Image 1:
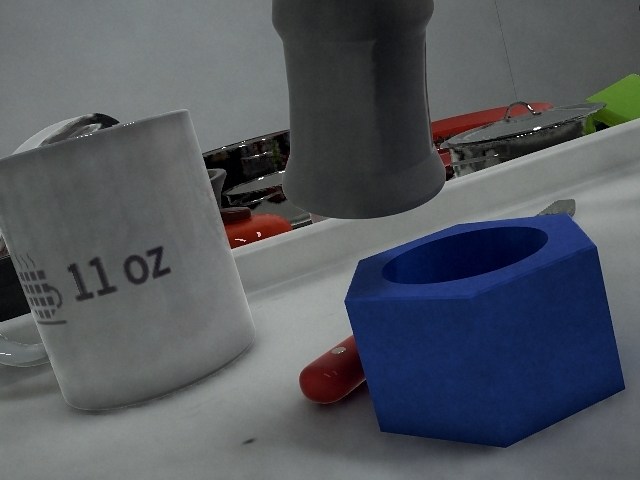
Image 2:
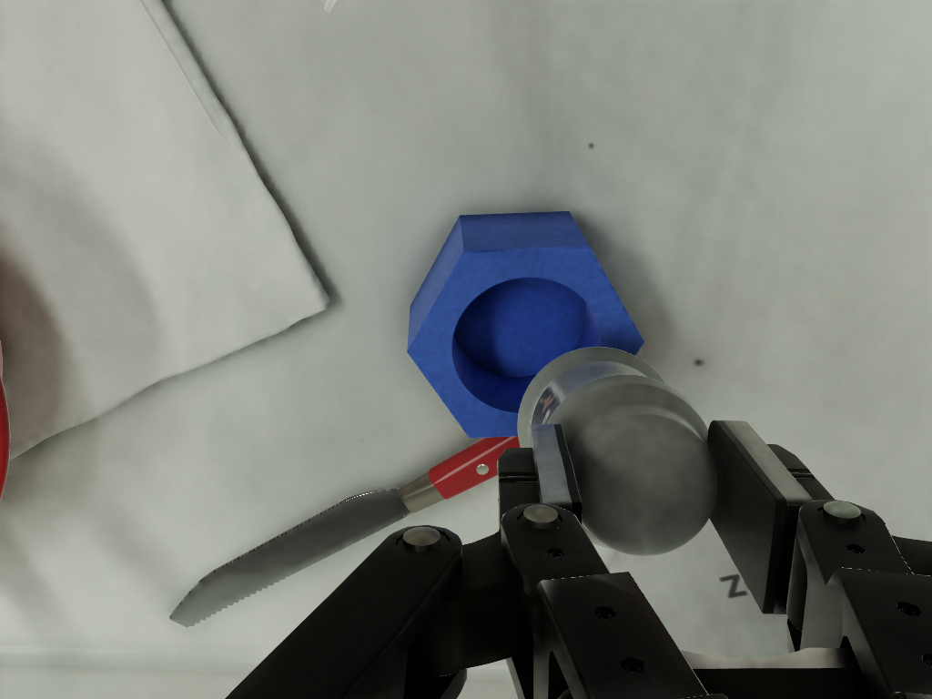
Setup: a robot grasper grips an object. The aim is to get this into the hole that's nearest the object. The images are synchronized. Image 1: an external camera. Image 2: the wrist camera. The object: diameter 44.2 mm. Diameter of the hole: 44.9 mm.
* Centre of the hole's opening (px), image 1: [462, 253]
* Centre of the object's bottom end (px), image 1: [363, 182]
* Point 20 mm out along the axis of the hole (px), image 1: [445, 182]
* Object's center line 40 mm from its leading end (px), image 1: [353, 34]
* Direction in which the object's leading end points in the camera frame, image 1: [0.09, 0.86, 0.49]
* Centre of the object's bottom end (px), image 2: [596, 424]
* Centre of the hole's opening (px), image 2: [526, 347]
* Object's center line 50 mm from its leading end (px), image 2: [628, 465]
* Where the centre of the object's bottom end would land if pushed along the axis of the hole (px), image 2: [581, 384]
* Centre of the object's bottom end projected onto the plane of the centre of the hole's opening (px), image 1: [386, 267]
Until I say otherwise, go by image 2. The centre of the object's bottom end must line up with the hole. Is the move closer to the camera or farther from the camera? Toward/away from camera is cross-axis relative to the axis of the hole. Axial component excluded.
Closer
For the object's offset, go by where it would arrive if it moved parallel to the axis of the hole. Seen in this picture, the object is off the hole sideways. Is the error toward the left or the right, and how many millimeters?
Toward the right, 12.6 mm
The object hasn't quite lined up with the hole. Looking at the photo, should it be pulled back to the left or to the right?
It should be pulled back to the left.
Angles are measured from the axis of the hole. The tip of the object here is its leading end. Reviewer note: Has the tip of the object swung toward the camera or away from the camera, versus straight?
The tip has swung 20° away from the camera.
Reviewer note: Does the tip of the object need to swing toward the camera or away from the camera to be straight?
The tip needs to swing 20° toward the camera.
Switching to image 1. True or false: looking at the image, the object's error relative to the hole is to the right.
False
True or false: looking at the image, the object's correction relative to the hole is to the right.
True
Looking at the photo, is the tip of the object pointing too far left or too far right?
It's pointing too far left.
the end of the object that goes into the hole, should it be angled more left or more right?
right
